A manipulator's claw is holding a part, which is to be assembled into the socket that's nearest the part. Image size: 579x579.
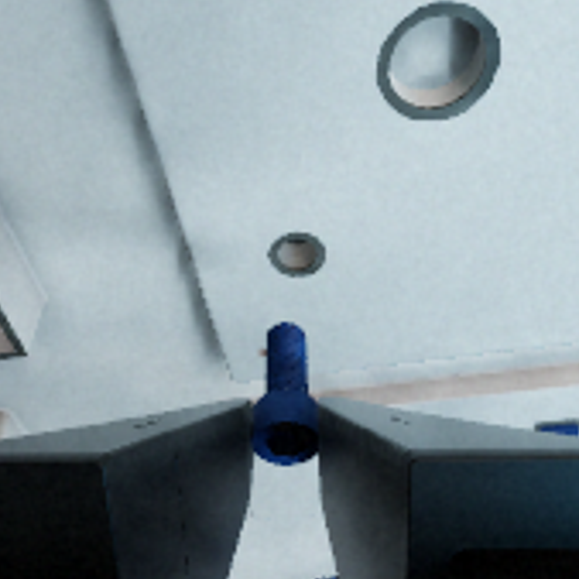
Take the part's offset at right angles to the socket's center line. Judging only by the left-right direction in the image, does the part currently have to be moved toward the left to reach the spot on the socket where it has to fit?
No
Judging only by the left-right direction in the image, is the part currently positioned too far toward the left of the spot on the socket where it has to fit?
Yes
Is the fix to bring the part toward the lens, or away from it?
Toward the lens, 1.9 mm.
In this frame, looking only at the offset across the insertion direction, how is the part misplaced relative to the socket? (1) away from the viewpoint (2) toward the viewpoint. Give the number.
1
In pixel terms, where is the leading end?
x=286, y=336
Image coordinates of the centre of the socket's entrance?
x=297, y=255
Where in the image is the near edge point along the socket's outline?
x=297, y=238
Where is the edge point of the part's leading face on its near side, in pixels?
x=286, y=321
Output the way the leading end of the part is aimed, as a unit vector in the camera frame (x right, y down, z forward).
[0.07, -0.71, 0.70]
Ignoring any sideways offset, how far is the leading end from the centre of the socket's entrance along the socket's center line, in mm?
25.0 mm
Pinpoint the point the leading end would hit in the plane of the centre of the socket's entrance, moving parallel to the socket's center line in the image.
x=286, y=261
